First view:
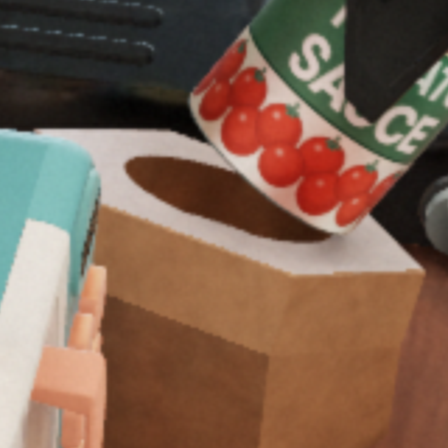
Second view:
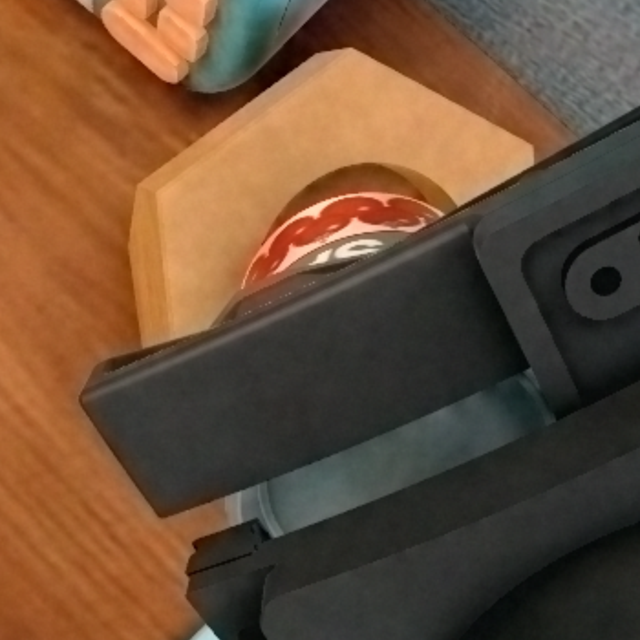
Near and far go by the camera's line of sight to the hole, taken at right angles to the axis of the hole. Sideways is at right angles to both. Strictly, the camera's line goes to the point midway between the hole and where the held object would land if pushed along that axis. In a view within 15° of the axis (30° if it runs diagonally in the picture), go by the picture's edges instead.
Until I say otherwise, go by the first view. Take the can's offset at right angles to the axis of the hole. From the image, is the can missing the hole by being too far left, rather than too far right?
No

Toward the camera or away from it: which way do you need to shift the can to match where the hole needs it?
Away

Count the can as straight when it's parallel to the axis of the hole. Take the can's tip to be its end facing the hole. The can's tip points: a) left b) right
a

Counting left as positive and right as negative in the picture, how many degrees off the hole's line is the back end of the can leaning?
-21.3°

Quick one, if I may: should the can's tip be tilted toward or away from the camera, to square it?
Toward

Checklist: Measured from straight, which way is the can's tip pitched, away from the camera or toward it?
The tip is pitched 3.5° away from the camera.

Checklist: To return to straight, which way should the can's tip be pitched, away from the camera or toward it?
The tip should be pitched 3.5° toward the camera.
